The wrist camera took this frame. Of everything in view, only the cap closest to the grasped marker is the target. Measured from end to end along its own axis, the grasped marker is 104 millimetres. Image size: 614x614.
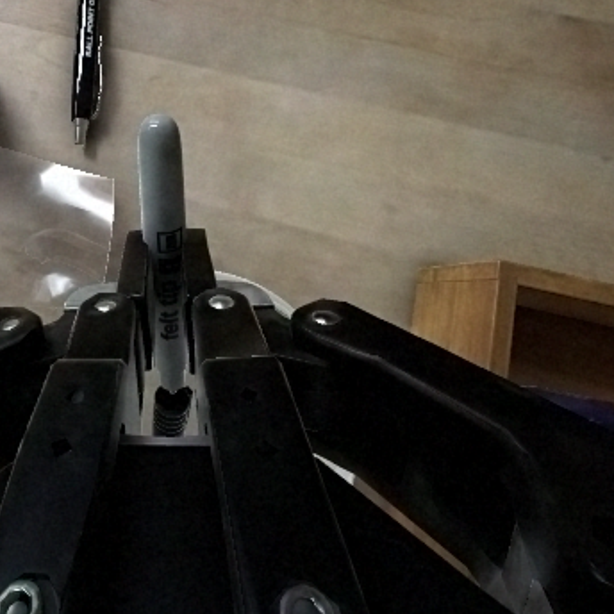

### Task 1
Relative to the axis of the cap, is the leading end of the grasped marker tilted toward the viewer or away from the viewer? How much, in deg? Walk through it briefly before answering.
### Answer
Leading end at [172, 391]
50 mm back along its center line: [167, 288]
If it were straight, that would be at [185, 285]
The difference has a component of 4.7 px toward the viewer
At about 2.34 px/mm, that's 4.7 / 2.34 = 2.0 mm
Its tail end leans asin(2.0 / 50) = 2° that way, so its leading end points away from the viewer
So: 2° away
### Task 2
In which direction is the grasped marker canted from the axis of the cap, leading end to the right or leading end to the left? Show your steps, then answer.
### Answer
Leading end at [172, 391]
50 mm back along its center line: [167, 288]
If it were straight, that would be at [185, 285]
The difference has a component of 17.2 px to the left
At about 3.44 px/mm, that's 17.2 / 3.44 = 5.0 mm
Its tail end leans asin(5.0 / 50) = 6° that way, so its leading end points to the right
So: Right
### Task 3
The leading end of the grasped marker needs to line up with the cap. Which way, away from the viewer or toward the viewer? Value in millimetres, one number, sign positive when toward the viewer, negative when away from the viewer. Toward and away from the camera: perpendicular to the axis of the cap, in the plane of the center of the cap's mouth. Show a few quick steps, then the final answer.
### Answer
Leading end at [172, 391], cap at [172, 397]
Gap along the axis ≈ 2.8 mm
Pushed straight in, it lands at [172, 396]
Its miss has a component of 0.3 px away from the viewer
Scale that way ≈ 2.47 px/mm
Offset = 0.3 / 2.47 = 0.1 mm
So: 0.1
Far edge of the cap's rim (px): [173, 384]
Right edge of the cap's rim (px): [187, 399]
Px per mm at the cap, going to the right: 2.9
